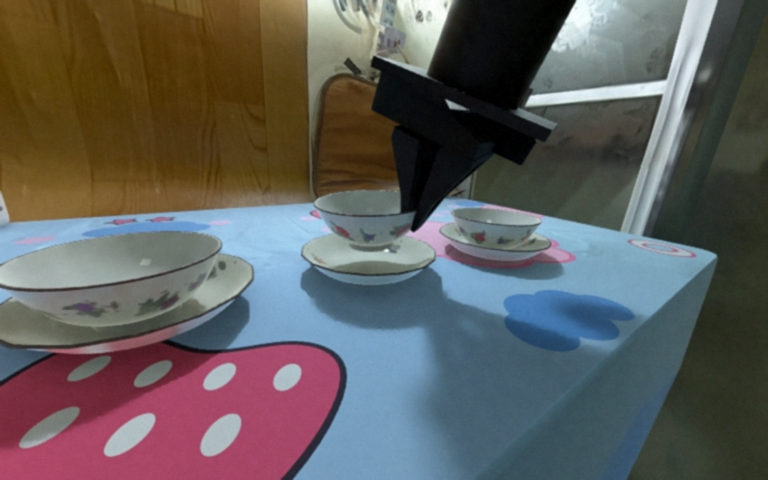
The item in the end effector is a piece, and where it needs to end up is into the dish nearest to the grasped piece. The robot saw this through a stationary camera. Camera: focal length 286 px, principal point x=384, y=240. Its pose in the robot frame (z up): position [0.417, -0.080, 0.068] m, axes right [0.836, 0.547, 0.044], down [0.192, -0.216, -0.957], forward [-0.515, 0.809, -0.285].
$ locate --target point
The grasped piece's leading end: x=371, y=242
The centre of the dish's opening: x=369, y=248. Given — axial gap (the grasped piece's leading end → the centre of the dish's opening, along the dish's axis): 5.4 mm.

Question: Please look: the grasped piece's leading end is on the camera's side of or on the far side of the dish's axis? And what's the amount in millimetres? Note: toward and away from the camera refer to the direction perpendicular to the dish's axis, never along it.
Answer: Unclear from this view: somewhere between 6.0 mm to the camera's side and 6.0 mm to the far side. A closer look or another angle would help.
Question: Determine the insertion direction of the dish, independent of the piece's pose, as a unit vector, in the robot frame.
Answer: [0.00, 0.00, -1.00]
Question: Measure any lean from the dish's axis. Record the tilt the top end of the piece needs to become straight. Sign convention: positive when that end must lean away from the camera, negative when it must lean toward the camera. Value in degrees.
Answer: 4°
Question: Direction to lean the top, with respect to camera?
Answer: Away from the camera.
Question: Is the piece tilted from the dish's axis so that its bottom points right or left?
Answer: right
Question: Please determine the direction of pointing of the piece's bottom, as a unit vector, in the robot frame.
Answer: [0.00, 0.08, -1.00]
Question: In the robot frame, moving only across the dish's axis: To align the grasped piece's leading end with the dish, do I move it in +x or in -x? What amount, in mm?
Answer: -x, 2.3 mm
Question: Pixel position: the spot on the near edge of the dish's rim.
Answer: x=368, y=273
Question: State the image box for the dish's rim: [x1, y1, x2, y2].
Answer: [303, 231, 433, 273]
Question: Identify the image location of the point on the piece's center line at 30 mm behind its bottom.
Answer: x=370, y=208
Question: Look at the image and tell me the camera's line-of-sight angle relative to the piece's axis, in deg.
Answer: 69°
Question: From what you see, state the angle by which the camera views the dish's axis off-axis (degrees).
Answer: 72°
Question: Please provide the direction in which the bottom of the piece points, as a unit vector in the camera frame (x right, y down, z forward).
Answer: [0.00, 0.94, 0.35]
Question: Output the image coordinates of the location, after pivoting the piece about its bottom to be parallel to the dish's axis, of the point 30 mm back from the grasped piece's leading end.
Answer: x=372, y=208
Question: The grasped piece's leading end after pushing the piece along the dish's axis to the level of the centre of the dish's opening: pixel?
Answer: x=371, y=248
